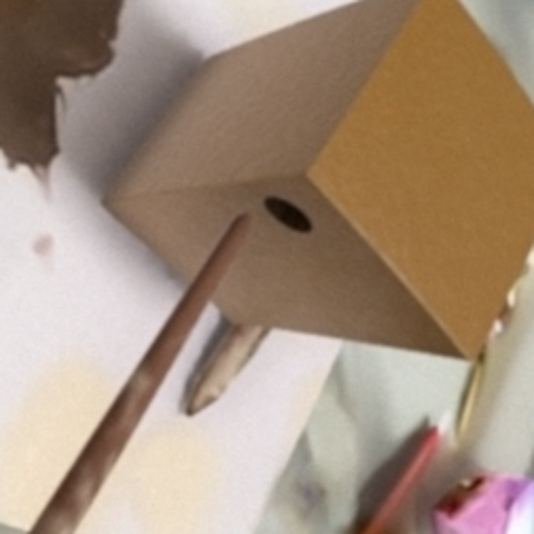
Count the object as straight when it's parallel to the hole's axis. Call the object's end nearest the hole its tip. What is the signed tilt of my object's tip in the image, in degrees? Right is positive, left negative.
-2.6°
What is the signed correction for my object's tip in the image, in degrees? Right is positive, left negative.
2.6°
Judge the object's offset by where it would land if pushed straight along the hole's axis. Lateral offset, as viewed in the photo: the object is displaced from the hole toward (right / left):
Left
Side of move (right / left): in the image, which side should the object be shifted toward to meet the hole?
Right
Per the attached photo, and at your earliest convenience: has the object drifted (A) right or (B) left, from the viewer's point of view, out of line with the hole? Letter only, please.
B
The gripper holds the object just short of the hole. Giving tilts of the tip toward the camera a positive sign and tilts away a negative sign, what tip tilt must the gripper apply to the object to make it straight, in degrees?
+3.2°
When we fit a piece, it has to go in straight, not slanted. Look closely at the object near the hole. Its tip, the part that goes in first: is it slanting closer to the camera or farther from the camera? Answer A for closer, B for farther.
B
